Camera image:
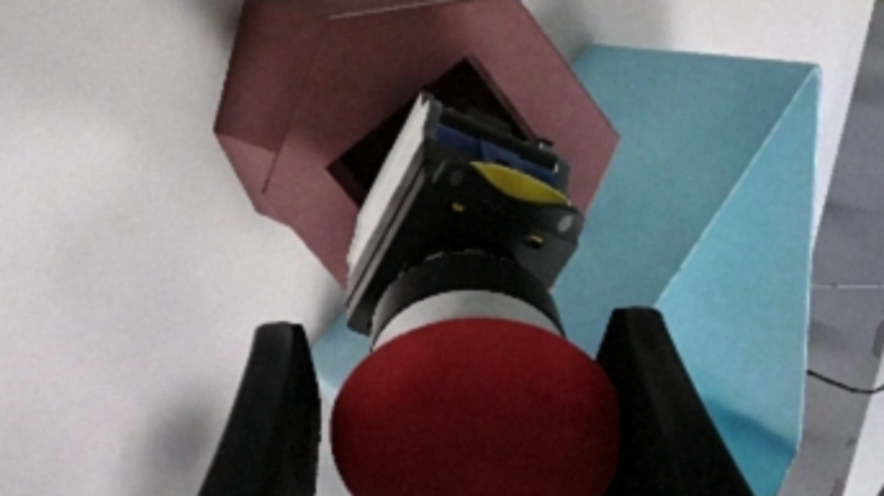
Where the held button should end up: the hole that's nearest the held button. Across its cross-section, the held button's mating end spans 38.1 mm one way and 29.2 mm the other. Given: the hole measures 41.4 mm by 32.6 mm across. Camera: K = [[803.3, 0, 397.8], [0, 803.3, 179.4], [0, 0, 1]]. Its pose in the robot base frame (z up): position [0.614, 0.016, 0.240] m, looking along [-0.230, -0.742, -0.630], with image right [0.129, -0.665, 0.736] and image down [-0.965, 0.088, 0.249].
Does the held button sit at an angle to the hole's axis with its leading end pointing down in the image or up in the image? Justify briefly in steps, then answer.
Leading end at x=451, y=179
50 mm back along its center line: x=463, y=331
If it were straight, that would be at x=490, y=251
The difference has a component of 83.6 px down in the image
At about 6.25 px/mm, that's 83.6 / 6.25 = 13.4 mm
Its tail end leans asin(13.4 / 50) = 16° that way, so its leading end points up in the image
Final answer: Up
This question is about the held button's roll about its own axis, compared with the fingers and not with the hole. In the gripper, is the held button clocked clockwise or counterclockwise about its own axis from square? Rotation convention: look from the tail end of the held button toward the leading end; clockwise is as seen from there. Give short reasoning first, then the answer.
Across its leading end, its midline runs from x=388, y=152 to x=512, y=205
Square in the fingers, that would run from x=382, y=182 to x=520, y=175
So it's rolled about 29° clockwise
Final answer: Clockwise
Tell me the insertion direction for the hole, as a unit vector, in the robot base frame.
[-0.02, -0.71, -0.71]
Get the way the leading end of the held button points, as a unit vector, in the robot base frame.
[0.25, -0.71, -0.66]
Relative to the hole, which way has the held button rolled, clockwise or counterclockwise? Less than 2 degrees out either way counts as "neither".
Counterclockwise
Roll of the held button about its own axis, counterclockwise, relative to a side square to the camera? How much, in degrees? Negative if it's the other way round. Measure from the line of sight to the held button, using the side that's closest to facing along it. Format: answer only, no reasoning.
-31
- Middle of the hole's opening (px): x=442, y=166
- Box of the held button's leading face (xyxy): [355, 82, 552, 265]
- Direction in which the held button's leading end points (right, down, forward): [0.02, -0.47, 0.88]
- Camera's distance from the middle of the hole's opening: 18.0 cm
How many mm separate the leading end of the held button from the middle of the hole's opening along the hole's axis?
Hard to tell when looking along the axis: about 0 to 17 mm. A look from the side would settle it.
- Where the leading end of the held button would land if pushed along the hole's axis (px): x=444, y=167
